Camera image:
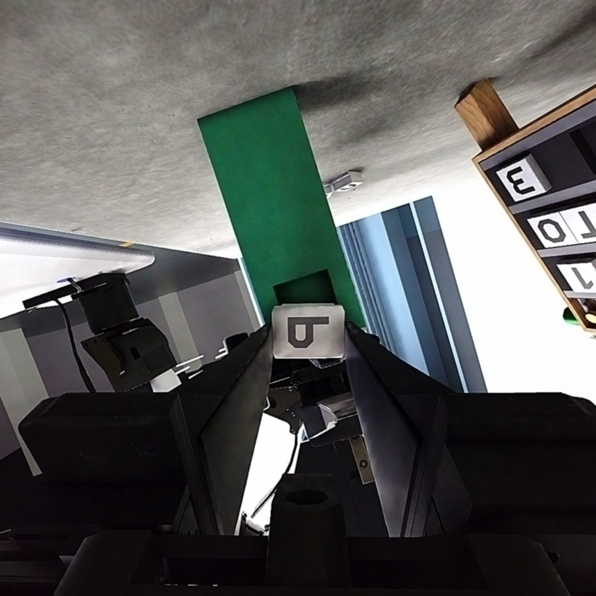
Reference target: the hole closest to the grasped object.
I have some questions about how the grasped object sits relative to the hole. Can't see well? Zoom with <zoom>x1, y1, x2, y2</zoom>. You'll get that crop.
<zoom>220, 190, 430, 400</zoom>
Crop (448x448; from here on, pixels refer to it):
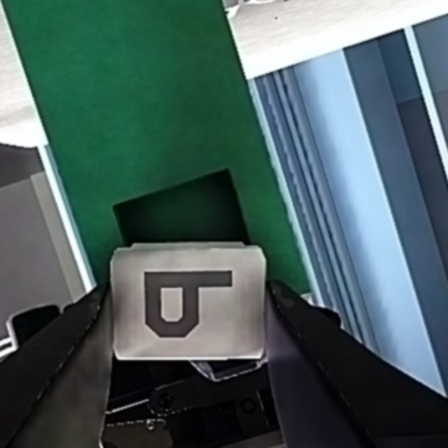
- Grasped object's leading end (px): (188, 294)
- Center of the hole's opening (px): (188, 242)
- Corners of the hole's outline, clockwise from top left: (111, 205), (229, 167), (264, 279), (148, 316)
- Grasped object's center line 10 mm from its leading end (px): (188, 303)
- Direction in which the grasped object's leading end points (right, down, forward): [0.03, -0.09, 1.00]
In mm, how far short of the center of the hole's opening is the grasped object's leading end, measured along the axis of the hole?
Can't tell exactly from nearly end-on: probably 0 to 14 mm. A look from the side would help.
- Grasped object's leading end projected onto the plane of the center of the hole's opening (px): (188, 290)
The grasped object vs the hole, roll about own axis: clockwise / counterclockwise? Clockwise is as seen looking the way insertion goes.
Clockwise
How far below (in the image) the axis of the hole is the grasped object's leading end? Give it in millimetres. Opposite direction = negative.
10.4
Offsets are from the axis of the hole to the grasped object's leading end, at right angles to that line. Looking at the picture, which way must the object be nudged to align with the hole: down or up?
Up
